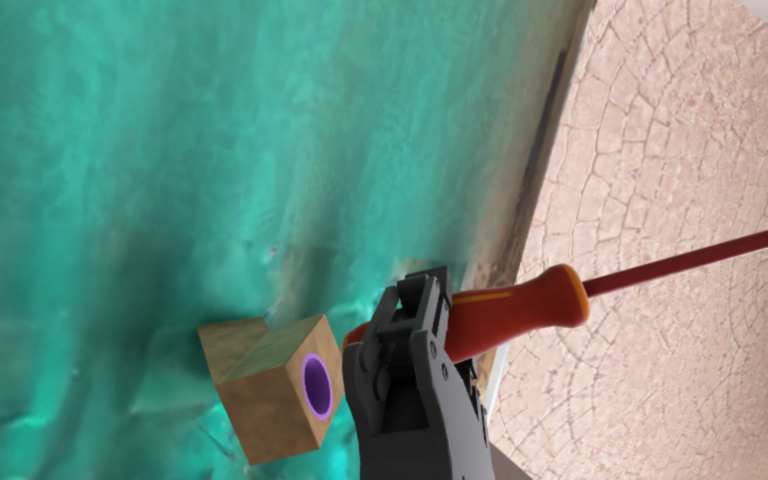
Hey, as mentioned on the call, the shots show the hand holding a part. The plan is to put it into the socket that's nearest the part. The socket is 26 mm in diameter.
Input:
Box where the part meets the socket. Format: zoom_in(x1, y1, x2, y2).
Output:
zoom_in(130, 60, 550, 480)
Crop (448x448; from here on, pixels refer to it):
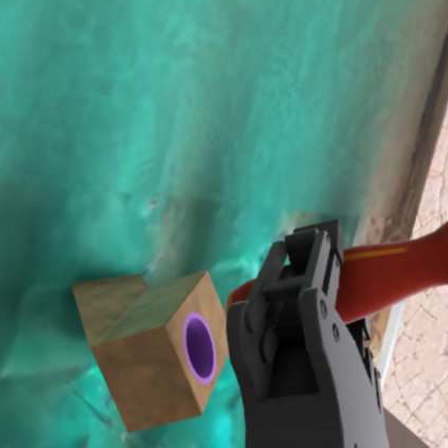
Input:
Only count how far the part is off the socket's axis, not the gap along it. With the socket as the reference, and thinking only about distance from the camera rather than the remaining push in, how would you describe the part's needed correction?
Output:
Further from the camera
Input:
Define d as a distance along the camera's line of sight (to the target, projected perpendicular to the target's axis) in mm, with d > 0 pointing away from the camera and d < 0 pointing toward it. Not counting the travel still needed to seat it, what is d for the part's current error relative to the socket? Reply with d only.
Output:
-16.7
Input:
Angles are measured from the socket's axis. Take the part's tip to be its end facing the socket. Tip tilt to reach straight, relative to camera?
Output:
2° away from the camera.
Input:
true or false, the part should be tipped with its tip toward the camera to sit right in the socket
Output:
false
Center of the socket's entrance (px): (200, 347)
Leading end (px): (229, 317)
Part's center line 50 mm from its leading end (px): (349, 283)
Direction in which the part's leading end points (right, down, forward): [-0.93, 0.31, 0.18]
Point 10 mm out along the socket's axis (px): (220, 341)
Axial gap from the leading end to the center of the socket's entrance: 22.8 mm
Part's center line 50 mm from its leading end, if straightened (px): (348, 283)
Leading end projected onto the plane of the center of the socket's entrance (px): (179, 331)
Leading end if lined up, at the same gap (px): (247, 334)
